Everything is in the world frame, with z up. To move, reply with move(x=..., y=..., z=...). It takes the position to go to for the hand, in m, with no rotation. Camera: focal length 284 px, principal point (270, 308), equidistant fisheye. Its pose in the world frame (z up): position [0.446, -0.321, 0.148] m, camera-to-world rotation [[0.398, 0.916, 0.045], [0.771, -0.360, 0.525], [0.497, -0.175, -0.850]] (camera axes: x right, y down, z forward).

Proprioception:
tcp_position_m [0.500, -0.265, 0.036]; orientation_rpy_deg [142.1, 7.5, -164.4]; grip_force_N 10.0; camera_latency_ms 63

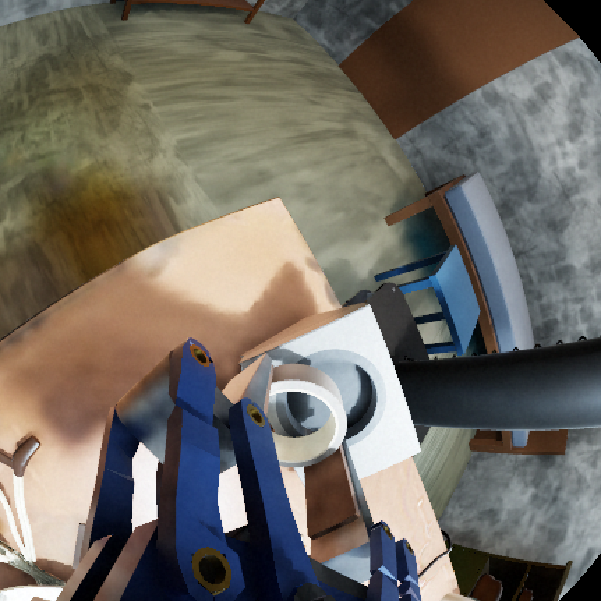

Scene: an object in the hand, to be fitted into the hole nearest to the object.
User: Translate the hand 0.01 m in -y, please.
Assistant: move(x=0.500, y=-0.275, z=0.036)
